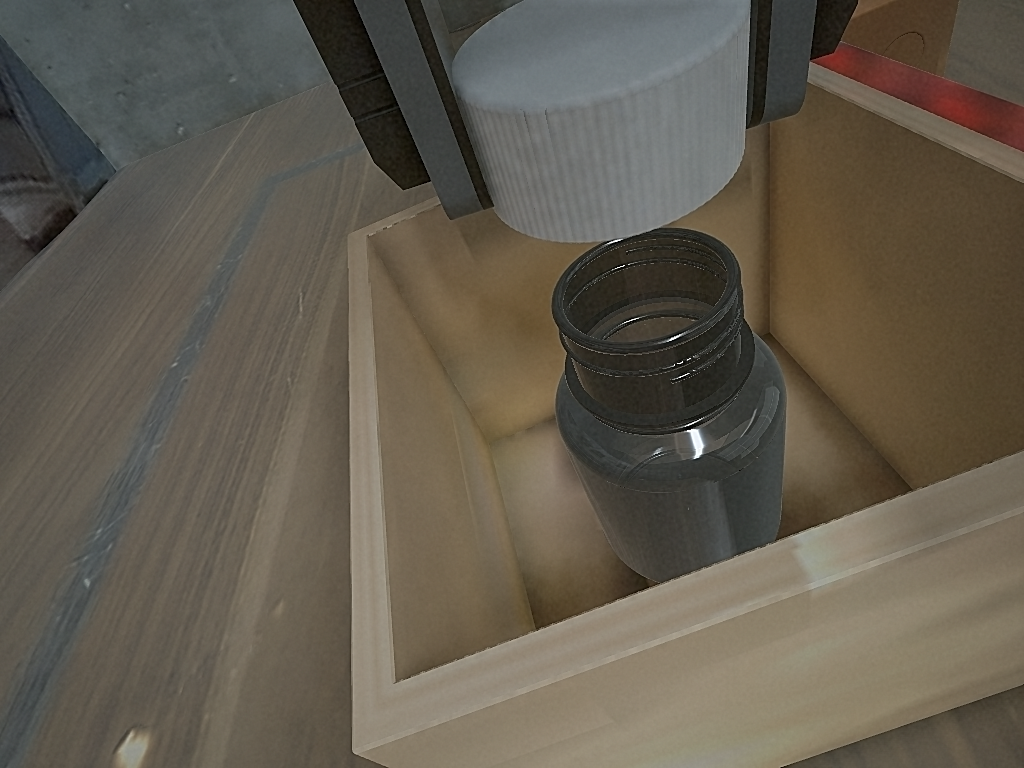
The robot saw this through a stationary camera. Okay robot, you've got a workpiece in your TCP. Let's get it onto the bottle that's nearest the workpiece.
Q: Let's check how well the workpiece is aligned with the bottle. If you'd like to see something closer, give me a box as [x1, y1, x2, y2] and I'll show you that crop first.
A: [360, 0, 960, 600]
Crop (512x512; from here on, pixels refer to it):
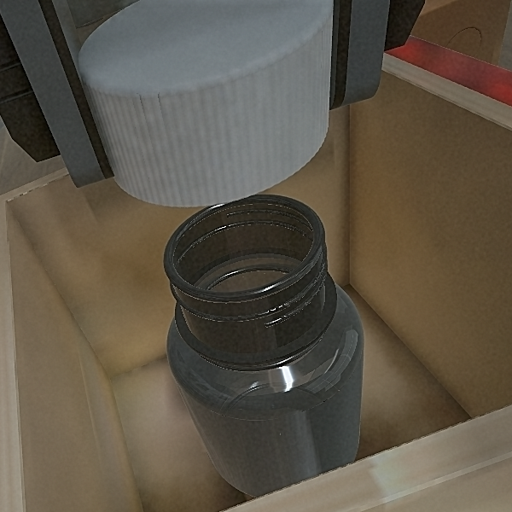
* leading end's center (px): (212,138)
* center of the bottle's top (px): (239,240)
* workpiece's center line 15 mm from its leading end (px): (199,47)
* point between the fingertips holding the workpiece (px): (201,87)
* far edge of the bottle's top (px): (229,195)
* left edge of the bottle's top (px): (161,258)
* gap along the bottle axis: 22.9 mm
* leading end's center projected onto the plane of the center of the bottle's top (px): (234,241)
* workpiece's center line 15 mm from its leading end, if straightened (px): (193,46)

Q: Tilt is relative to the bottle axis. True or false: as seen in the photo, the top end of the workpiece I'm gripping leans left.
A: False

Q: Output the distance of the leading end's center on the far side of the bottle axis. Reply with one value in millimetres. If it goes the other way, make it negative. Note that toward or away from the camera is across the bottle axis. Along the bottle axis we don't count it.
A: -0.3

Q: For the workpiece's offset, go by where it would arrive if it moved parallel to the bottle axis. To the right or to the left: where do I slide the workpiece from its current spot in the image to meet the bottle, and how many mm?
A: To the right, 0.9 mm

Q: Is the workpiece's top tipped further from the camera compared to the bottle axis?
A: no

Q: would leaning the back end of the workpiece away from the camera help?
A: yes
